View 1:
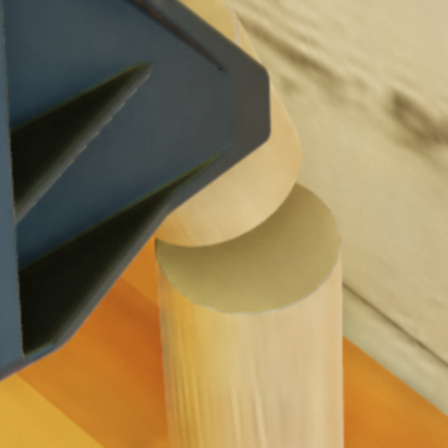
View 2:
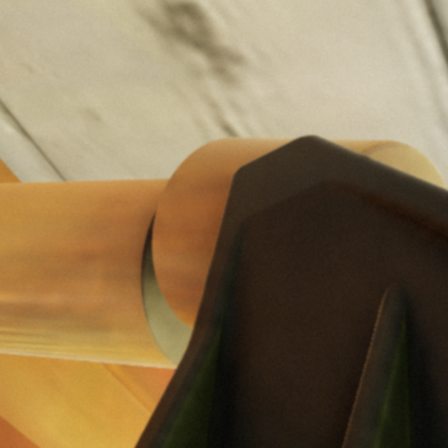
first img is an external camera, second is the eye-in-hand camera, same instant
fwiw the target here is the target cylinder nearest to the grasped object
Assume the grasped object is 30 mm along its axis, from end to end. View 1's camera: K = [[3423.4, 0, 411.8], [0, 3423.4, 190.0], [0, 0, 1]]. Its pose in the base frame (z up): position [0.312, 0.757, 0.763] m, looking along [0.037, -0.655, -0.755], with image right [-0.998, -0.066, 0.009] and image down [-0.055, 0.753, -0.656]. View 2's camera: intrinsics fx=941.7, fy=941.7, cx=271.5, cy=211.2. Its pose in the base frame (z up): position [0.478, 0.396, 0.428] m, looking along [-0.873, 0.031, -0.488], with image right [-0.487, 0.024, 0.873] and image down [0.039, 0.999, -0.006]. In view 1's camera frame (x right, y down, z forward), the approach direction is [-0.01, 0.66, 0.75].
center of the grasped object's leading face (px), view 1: [215, 172]
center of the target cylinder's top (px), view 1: [247, 241]
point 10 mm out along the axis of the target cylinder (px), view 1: [246, 200]
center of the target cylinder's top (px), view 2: [200, 273]
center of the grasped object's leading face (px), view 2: [232, 237]
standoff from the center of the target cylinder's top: 9 mm
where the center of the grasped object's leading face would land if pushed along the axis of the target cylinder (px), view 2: [179, 237]
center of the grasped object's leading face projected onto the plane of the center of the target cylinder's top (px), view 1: [217, 211]

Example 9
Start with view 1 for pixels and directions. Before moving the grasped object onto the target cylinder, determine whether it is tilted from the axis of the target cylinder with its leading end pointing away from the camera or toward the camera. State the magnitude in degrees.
1.4 degrees away

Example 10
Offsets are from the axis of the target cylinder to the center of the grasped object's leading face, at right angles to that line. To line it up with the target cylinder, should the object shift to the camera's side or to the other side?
the camera's side

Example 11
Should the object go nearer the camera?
Yes

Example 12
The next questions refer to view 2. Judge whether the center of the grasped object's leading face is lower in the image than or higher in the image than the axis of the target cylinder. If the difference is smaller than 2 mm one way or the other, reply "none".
higher

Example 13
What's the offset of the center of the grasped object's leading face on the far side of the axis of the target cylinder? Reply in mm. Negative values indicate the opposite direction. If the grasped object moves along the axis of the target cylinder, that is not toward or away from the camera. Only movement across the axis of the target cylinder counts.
-6

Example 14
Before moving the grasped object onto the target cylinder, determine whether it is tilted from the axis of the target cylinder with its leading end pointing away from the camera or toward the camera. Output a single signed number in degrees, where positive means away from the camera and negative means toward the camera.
16.8

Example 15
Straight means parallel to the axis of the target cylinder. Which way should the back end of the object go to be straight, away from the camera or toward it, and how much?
Away from the camera, 16.8 degrees.
